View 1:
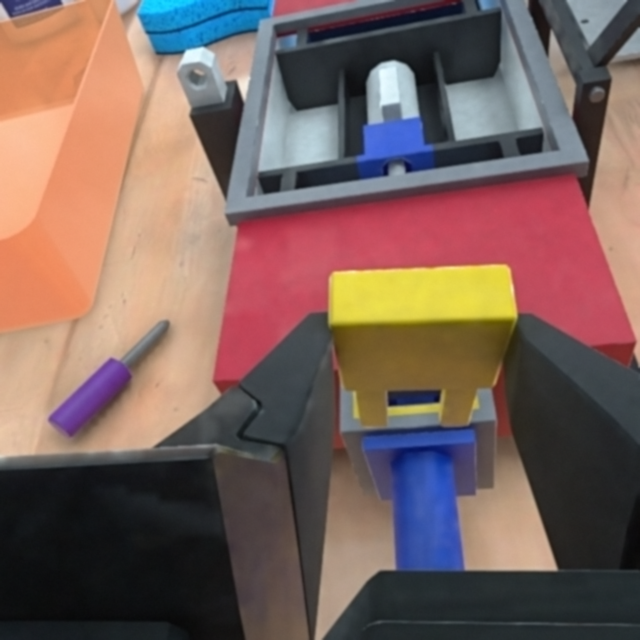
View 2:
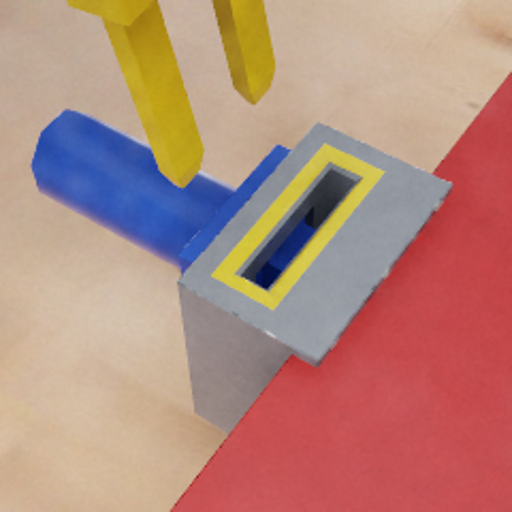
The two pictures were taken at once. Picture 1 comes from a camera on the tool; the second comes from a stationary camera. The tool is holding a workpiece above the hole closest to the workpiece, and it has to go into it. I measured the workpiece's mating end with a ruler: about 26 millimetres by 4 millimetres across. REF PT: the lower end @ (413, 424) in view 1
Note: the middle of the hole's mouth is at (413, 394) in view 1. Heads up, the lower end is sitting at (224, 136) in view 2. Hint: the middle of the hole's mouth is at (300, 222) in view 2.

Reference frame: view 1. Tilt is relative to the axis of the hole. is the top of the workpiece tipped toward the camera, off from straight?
yes
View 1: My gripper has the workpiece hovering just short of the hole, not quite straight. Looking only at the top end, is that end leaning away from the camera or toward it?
Toward the camera.
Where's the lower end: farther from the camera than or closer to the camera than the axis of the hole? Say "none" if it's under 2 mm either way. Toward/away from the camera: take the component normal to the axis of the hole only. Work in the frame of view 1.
Closer
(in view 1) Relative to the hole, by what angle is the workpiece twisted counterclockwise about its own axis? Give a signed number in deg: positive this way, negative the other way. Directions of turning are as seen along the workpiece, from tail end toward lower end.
-1
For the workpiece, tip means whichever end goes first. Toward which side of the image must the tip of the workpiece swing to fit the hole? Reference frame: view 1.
Right
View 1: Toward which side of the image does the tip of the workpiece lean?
Left
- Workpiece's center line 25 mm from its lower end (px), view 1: (415, 383)
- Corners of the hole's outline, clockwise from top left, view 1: (363, 388), (464, 379), (467, 400), (363, 409)
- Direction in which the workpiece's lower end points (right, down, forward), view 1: [0.12, 0.50, 0.86]
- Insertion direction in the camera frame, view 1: [0.21, 0.61, 0.76]
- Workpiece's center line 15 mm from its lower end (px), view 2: (203, 60)
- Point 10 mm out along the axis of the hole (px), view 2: (303, 179)
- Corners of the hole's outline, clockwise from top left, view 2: (329, 159), (362, 175), (268, 290), (234, 271)
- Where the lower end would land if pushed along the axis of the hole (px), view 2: (226, 183)
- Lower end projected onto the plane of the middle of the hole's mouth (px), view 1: (416, 443)
